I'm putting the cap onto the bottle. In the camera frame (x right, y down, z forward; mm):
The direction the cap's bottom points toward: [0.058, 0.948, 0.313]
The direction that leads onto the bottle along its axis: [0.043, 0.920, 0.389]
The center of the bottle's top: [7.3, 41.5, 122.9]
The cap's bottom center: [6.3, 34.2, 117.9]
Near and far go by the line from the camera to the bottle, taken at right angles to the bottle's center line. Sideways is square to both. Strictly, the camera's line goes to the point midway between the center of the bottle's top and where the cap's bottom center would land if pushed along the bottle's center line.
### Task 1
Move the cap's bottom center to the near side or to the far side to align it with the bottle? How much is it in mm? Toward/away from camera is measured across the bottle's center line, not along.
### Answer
Far side, 1.8 mm
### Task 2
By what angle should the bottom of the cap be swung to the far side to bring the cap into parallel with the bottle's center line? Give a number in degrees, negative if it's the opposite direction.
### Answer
5
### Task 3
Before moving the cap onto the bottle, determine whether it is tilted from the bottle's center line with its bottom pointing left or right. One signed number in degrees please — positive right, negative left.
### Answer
1
